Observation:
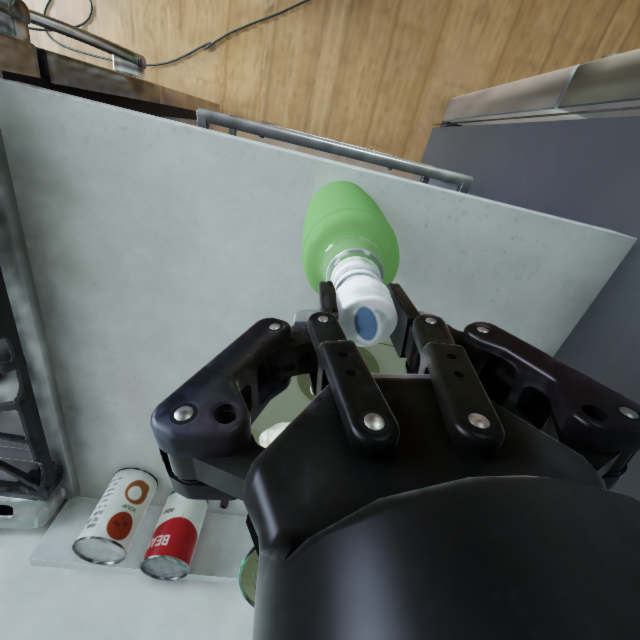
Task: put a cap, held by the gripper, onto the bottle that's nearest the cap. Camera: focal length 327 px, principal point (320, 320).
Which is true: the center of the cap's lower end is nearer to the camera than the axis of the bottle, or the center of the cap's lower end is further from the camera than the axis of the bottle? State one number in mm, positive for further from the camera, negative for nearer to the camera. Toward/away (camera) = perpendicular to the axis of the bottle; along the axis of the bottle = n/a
0.1
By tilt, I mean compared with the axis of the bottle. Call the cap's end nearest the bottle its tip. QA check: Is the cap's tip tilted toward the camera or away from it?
The tip is tilted 9° toward the camera.
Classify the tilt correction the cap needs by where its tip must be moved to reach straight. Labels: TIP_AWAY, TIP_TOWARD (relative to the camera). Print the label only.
TIP_AWAY
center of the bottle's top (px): (359, 294)
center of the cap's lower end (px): (360, 303)
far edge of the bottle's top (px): (364, 315)
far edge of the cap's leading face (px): (366, 325)
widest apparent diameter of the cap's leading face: 60 px
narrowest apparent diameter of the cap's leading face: 48 px
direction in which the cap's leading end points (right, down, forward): [-0.04, -0.62, 0.78]
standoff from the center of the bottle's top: 9.5 mm
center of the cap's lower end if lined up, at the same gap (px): (361, 302)
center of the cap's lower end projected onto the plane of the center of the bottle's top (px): (358, 294)
